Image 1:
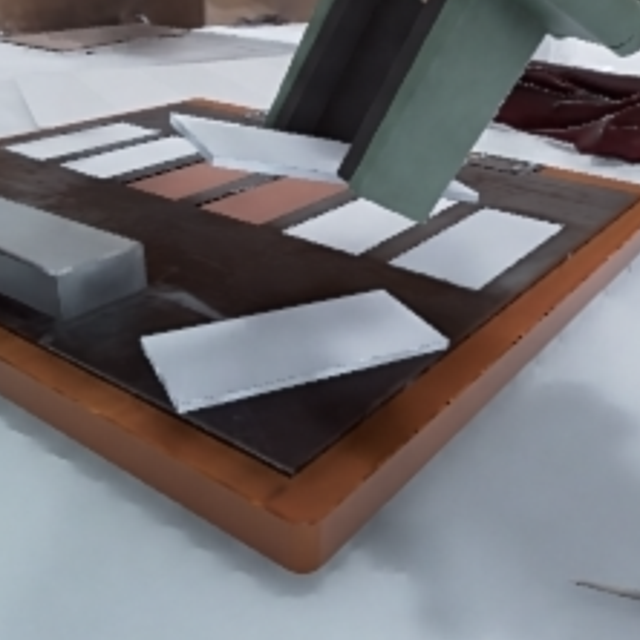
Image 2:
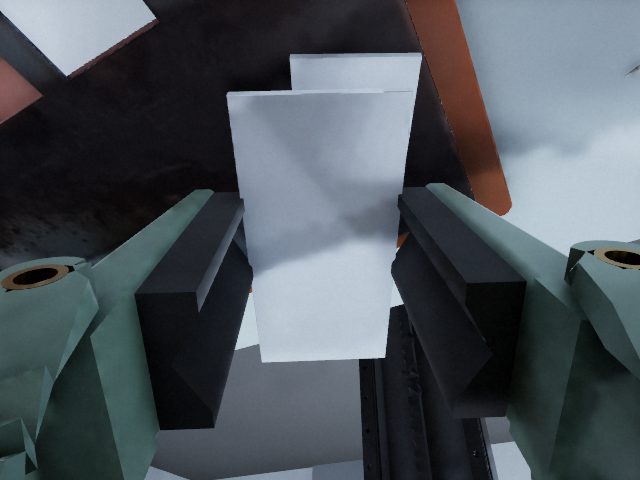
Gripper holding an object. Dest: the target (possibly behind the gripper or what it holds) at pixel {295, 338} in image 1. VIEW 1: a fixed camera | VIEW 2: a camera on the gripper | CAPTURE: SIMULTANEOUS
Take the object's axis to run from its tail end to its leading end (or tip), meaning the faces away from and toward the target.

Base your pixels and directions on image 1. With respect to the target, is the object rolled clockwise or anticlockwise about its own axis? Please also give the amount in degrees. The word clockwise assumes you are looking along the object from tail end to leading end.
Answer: Clockwise, 1 degree
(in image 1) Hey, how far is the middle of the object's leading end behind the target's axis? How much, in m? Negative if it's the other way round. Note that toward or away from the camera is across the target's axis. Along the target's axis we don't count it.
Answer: +0.0132
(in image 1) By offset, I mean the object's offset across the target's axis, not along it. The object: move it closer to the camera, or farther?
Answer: Closer
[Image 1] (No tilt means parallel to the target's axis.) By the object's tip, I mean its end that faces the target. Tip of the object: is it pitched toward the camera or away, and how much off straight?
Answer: Toward, 3°
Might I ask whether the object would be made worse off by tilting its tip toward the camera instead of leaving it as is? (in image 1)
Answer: Yes
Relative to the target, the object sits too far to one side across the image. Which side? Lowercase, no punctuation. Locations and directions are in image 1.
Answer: right
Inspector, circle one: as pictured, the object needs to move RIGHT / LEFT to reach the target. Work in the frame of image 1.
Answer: Left
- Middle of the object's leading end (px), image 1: [326, 163]
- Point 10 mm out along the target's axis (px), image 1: [295, 305]
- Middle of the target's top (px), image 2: [351, 168]
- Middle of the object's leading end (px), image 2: [321, 248]
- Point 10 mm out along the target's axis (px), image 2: [351, 189]
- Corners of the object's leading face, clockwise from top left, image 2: [227, 91], [410, 87], [383, 351], [262, 356]
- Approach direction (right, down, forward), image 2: [0.02, -0.75, 0.66]
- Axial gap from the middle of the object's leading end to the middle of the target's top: 0.0451 m
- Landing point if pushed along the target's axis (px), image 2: [324, 136]
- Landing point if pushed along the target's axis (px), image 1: [323, 316]
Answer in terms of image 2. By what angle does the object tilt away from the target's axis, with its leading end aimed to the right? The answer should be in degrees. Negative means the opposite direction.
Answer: -4
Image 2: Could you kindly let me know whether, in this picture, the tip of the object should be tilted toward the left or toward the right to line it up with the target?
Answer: The tip should be tilted toward the right.
